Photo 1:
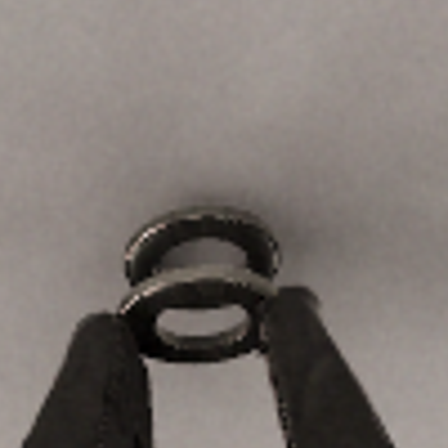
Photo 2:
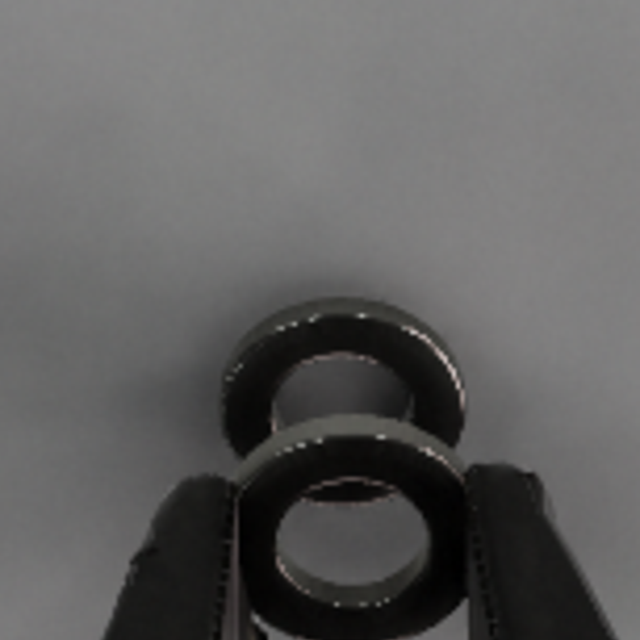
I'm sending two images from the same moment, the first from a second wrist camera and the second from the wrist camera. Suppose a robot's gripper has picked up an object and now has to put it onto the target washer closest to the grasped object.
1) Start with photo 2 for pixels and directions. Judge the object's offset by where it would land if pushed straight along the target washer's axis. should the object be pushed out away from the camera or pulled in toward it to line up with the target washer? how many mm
pulled in toward the camera, 2.0 mm
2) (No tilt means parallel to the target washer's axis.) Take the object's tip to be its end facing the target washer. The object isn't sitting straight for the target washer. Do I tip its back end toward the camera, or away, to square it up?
Away
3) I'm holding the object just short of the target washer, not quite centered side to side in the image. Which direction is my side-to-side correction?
Leftward.
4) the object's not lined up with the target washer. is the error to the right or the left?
to the right
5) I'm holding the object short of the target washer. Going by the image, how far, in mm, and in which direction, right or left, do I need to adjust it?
0.7 mm, left
